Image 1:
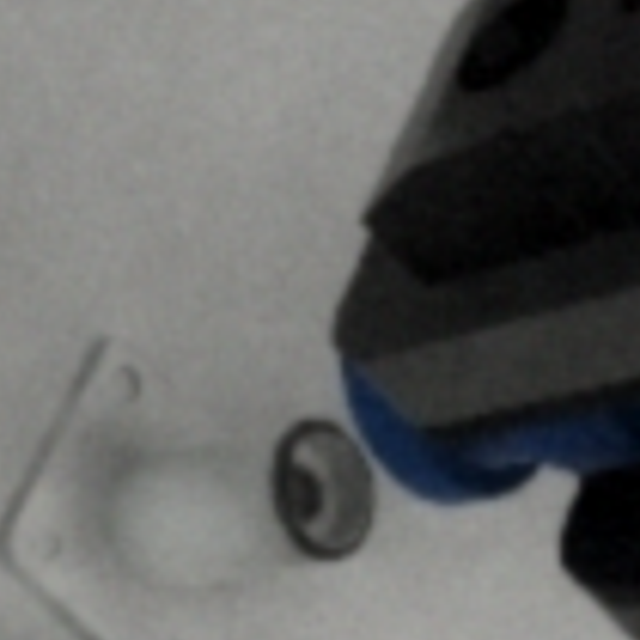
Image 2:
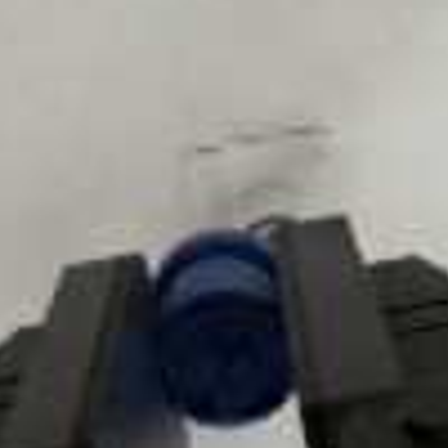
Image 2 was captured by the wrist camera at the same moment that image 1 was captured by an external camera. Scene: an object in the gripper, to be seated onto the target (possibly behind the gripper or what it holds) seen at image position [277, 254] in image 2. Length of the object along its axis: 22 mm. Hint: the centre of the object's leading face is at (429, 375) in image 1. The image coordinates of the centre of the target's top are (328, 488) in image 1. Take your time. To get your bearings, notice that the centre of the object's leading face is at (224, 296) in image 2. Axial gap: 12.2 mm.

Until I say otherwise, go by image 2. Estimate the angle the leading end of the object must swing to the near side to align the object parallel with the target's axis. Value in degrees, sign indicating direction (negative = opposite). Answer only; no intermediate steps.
-1

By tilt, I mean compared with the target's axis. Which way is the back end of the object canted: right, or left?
It's canted left.

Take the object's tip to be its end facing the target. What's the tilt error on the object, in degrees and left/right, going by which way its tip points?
2° right

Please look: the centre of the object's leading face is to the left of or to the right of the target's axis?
Left

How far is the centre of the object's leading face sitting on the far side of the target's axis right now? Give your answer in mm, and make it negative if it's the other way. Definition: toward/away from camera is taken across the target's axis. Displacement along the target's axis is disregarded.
-1

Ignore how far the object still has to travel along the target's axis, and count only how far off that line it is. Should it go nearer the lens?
No

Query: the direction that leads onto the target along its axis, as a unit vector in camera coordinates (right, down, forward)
[-0.06, -0.45, 0.89]

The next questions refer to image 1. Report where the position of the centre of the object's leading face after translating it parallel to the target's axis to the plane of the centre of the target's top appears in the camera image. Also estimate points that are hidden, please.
(271, 409)

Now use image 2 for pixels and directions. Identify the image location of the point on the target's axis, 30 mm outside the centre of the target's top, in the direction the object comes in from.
(302, 371)

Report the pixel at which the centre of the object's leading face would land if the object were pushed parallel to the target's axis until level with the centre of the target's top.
(221, 255)

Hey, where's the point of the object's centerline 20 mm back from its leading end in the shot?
(224, 388)
